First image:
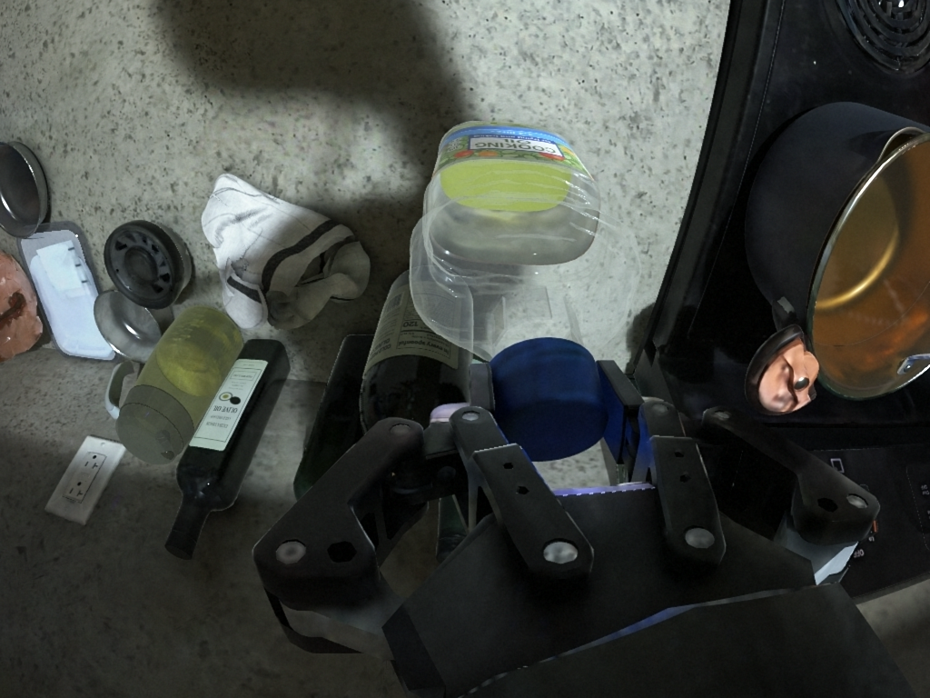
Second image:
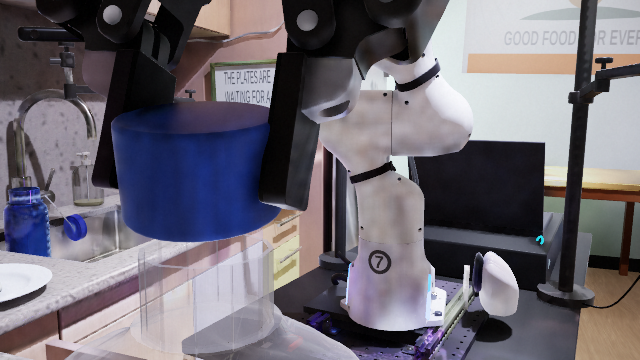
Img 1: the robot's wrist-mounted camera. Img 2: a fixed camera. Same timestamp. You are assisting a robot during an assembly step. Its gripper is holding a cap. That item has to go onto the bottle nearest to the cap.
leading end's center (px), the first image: [539, 373]
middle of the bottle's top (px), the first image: [537, 354]
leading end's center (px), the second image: [205, 210]
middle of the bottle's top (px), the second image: [206, 248]
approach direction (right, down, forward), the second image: [-0.01, 0.99, 0.14]
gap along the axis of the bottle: 10.7 mm
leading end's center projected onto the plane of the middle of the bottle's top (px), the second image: [206, 248]
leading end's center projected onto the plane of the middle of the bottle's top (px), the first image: [537, 355]

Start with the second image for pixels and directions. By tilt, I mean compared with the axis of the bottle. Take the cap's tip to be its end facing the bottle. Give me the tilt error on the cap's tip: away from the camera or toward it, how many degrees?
Away from the camera, 11°

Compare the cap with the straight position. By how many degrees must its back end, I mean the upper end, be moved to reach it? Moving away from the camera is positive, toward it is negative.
+11°

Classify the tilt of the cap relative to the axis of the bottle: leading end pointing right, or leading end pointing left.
right

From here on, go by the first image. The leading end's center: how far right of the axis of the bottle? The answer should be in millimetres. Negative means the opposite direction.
-0.2
